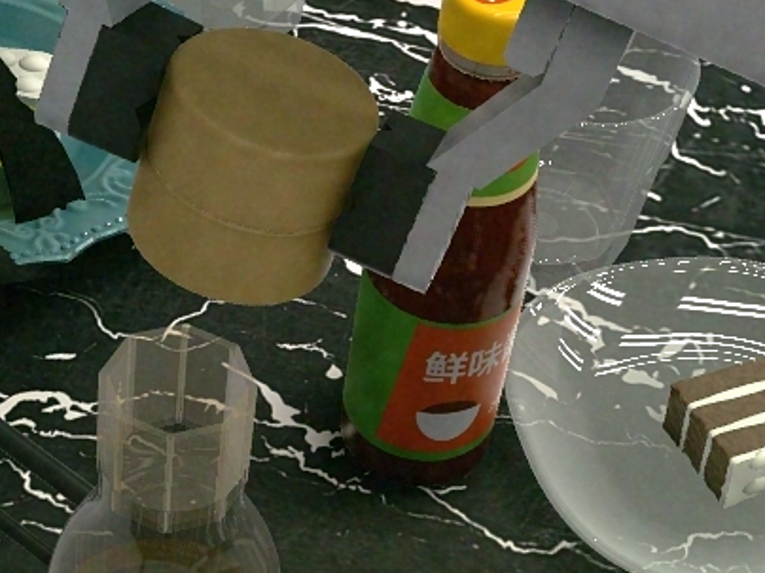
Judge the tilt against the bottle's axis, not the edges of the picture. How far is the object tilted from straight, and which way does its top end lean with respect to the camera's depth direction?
5 degrees, top end away from the camera
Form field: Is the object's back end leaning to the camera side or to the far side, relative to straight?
The back end leans 5° to the far side.
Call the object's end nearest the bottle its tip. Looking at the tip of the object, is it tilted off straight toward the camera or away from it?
Toward
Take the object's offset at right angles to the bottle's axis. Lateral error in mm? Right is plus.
6 mm
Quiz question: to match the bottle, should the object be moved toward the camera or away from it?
Away from it
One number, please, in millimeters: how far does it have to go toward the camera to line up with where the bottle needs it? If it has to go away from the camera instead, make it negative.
-4 mm
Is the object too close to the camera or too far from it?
Too close
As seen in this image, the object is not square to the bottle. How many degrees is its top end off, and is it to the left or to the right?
10 degrees, to the right
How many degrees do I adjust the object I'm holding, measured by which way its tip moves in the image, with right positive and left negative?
10°
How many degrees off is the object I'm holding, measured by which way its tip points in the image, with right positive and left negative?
-10°
